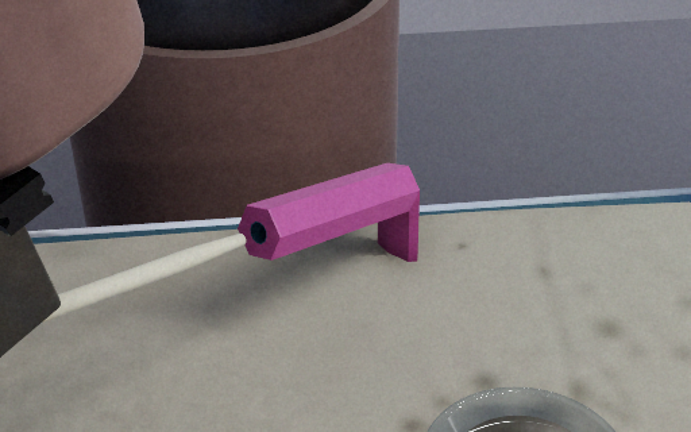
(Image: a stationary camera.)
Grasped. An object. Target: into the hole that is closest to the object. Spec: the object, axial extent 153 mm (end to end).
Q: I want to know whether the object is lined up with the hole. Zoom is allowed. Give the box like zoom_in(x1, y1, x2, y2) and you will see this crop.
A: zoom_in(160, 160, 300, 300)
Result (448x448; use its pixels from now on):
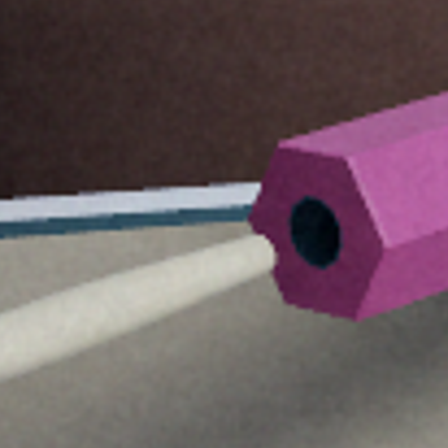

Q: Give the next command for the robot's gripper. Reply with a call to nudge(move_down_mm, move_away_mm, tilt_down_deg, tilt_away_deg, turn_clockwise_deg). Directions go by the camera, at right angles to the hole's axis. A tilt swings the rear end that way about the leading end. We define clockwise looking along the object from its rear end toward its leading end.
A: nudge(-0.2, -0.3, -1, -1, 0)

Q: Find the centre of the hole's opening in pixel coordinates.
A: [315, 232]

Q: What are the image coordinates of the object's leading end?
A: [264, 252]

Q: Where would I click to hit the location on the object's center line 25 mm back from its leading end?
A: [27, 337]

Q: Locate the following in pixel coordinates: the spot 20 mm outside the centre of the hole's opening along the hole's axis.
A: [135, 292]

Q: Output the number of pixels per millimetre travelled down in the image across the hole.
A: 12.3

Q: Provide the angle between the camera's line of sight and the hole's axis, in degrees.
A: 47°

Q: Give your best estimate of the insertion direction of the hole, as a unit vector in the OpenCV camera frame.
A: [0.64, -0.22, 0.73]

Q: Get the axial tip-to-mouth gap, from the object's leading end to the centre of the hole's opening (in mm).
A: 5.6 mm

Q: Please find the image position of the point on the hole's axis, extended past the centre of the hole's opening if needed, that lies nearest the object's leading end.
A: [266, 248]

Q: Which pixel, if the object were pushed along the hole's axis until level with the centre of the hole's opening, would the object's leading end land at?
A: [313, 236]

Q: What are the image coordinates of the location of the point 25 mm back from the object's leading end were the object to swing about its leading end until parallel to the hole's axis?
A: [29, 329]
